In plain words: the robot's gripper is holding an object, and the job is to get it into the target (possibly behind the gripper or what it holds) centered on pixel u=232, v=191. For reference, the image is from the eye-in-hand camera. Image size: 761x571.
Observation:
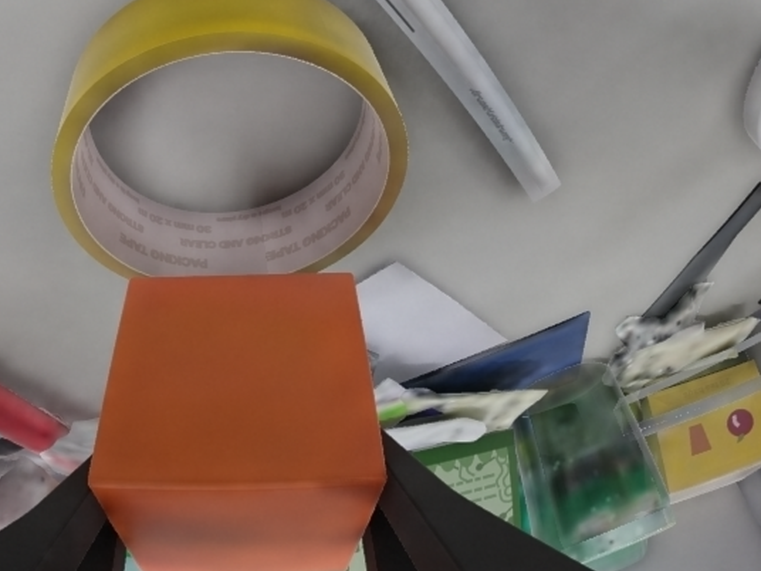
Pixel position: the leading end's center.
(243, 348)
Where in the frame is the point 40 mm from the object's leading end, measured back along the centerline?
(245, 500)
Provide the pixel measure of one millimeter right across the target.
4.2
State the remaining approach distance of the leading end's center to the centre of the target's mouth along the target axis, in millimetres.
28.6 mm
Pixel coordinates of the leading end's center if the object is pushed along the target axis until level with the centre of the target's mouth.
(235, 258)
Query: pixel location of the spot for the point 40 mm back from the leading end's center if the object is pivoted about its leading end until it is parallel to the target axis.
(257, 508)
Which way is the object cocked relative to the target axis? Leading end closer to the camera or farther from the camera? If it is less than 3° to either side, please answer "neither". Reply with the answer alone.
farther
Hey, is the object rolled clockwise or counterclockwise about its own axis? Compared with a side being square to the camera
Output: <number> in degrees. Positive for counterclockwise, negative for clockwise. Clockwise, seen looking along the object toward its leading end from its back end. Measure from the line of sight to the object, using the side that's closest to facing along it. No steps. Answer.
+0.7
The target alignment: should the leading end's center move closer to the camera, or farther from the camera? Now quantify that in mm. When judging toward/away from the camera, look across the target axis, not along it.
closer, 25.1 mm
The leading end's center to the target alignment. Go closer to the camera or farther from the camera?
closer
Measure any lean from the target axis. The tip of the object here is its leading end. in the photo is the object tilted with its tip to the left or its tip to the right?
right
